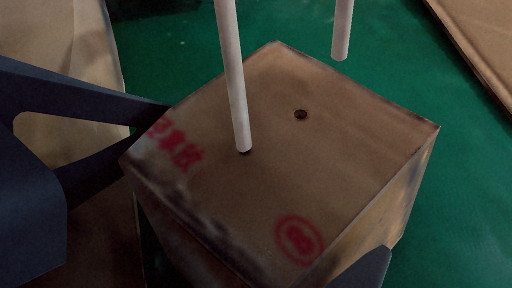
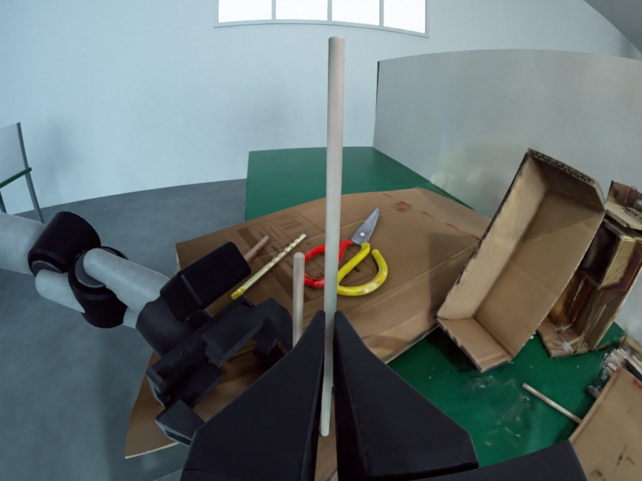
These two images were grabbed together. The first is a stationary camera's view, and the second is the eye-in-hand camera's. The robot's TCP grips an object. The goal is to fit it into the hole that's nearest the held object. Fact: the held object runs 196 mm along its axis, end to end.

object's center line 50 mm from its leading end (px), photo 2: (326, 391)
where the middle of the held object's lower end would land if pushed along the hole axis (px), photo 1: (331, 111)
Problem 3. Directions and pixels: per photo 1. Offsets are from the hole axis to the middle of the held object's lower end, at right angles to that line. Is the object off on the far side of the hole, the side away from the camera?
Yes
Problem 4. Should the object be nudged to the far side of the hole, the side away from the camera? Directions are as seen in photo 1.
No
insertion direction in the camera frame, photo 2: [-0.01, 0.88, 0.48]
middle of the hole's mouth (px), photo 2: (319, 433)
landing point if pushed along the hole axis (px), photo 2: (324, 445)
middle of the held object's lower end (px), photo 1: (338, 57)
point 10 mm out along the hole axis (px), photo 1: (301, 91)
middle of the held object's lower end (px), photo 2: (324, 433)
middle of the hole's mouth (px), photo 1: (300, 114)
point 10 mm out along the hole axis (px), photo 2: (319, 427)
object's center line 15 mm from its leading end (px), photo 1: (343, 12)
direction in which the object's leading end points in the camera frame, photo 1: [0.05, 0.66, 0.75]
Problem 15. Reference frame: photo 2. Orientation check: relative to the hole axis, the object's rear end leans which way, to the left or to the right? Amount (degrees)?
0 degrees
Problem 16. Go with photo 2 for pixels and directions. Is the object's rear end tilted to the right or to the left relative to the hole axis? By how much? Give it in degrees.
0 degrees
